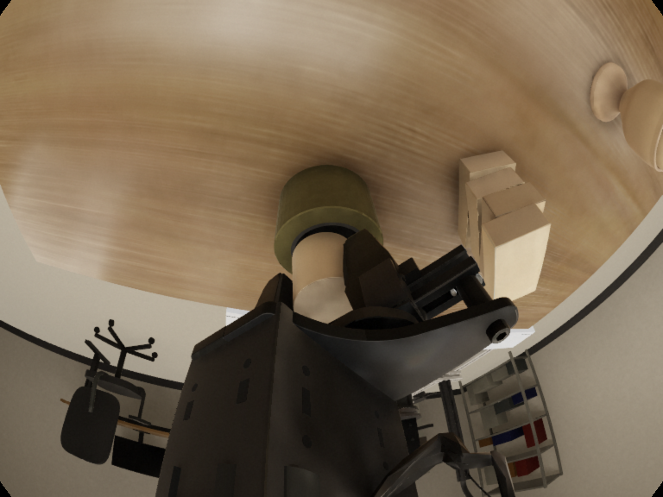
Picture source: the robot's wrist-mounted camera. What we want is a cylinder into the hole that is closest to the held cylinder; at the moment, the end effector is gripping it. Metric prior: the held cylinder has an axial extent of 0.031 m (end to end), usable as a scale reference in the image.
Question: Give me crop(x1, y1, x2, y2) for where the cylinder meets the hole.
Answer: crop(200, 210, 370, 380)
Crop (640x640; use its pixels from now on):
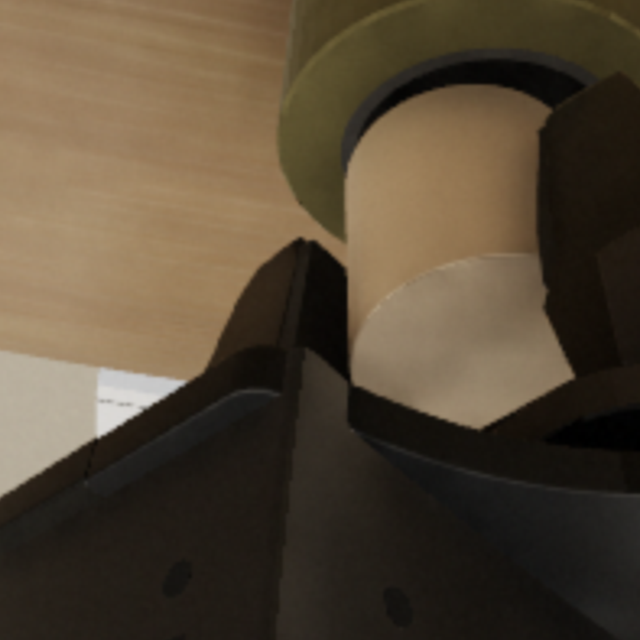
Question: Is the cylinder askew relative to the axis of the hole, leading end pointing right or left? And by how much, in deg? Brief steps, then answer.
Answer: Leading end at (463, 180)
30 mm back along its center line: (491, 357)
If it were straight, that would be at (477, 393)
The difference has a component of 17.0 px right
At about 9.71 px/mm, that's 17.0 / 9.71 = 1.8 mm
Its tail end leans asin(1.8 / 30) = 3° that way, so its leading end points left
Final answer: left, 3 deg
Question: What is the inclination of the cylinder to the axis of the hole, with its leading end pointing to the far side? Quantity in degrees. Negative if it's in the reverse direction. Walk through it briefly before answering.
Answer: If it were straight, the cylinder would be seen about 48° from end-on
It's seen about 37° from end-on
Its tail end leans 48 - 37 = 11° to the near side, so its leading end points to the far side
Final answer: +11
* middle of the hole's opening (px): (485, 154)
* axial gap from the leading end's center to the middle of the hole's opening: 4.2 mm
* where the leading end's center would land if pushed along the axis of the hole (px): (461, 155)
